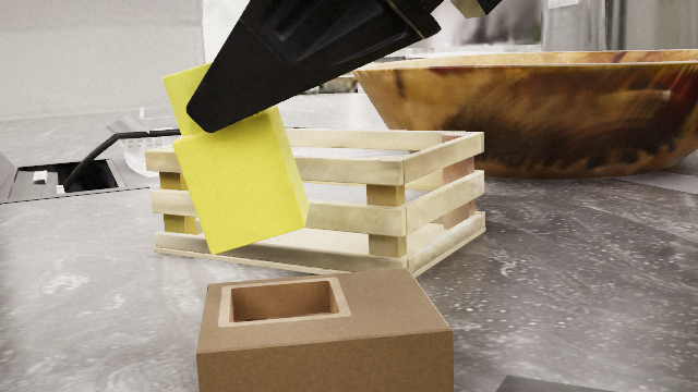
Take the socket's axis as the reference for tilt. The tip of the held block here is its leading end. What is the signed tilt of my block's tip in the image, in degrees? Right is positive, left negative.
14°
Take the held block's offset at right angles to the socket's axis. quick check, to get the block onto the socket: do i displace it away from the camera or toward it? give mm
away from the camera, 2 mm
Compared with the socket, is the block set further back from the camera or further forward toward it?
Further forward
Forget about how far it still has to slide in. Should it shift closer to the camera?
No
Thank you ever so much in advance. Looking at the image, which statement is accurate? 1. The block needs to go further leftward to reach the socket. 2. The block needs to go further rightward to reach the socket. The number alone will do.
2
